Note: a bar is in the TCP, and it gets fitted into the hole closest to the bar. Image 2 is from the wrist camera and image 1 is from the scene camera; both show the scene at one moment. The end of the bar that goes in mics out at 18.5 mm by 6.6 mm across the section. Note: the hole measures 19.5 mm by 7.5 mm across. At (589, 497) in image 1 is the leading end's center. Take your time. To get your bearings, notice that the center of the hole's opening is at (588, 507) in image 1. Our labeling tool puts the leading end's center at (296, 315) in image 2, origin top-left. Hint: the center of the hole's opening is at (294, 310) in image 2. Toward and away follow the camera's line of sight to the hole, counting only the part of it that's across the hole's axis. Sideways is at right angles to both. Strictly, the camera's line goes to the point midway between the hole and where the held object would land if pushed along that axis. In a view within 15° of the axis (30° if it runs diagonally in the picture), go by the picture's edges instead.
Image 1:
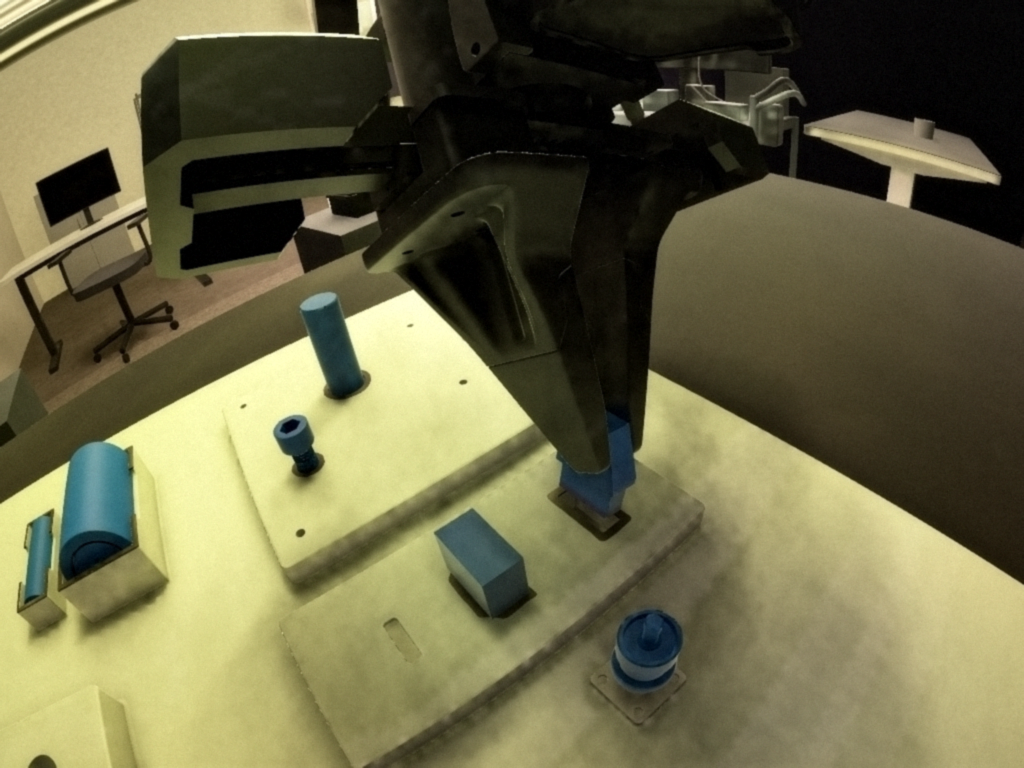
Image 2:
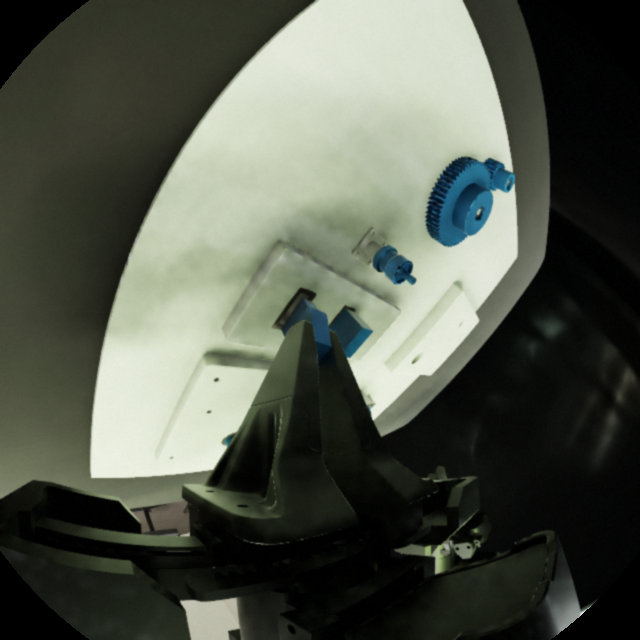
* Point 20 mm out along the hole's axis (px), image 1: (587, 458)
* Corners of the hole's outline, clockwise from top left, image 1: (556, 496), (575, 483), (621, 518), (602, 533)
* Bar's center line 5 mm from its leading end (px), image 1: (592, 483)
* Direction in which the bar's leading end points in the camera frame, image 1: [-0.07, 0.88, 0.46]
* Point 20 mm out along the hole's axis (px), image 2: (315, 339)
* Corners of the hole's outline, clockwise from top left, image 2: (300, 292), (311, 296), (288, 327), (277, 324)
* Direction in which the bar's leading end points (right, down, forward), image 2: [-0.36, -0.57, 0.74]
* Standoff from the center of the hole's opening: 3.8 mm
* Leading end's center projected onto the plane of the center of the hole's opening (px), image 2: (293, 310)
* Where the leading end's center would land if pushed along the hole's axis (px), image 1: (589, 505)
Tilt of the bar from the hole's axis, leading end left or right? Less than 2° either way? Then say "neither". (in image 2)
Right
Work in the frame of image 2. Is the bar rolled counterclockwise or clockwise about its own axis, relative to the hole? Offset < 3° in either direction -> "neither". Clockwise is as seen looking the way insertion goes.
neither
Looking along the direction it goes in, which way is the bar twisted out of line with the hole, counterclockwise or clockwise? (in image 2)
It's twisted 2° counterclockwise out of line.
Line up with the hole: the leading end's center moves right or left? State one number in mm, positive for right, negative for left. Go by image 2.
0.5
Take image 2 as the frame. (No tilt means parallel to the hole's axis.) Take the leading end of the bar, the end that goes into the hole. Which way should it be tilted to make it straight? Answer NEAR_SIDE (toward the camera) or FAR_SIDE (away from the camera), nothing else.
NEAR_SIDE
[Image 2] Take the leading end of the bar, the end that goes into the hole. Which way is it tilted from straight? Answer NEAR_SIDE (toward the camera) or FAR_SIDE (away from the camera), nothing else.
FAR_SIDE
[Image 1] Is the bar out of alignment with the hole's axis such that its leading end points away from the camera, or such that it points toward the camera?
Toward
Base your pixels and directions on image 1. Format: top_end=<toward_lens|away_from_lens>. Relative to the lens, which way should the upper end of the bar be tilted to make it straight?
top_end=toward_lens
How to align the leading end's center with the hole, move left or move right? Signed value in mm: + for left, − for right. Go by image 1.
0.2
